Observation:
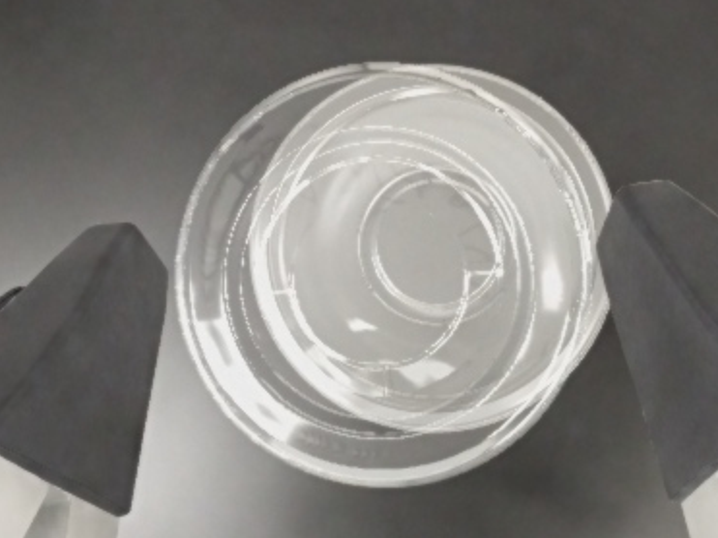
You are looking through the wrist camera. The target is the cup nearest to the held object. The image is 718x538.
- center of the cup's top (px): (426, 249)
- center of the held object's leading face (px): (379, 276)
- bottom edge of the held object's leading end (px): (379, 485)
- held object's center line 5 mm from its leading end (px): (376, 279)
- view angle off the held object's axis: 5°
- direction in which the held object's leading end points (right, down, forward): [0.08, -0.03, 1.00]
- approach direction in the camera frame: [0.14, -0.02, 0.99]

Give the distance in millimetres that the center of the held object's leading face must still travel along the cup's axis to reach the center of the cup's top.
Unclear from nearly end-on: about 0 to 8 mm. A look from the side would settle it.
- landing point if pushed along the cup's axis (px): (382, 274)

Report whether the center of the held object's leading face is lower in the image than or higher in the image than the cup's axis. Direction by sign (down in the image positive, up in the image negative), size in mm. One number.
+3.0

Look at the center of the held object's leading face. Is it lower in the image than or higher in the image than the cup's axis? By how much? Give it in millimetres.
lower, 3.0 mm
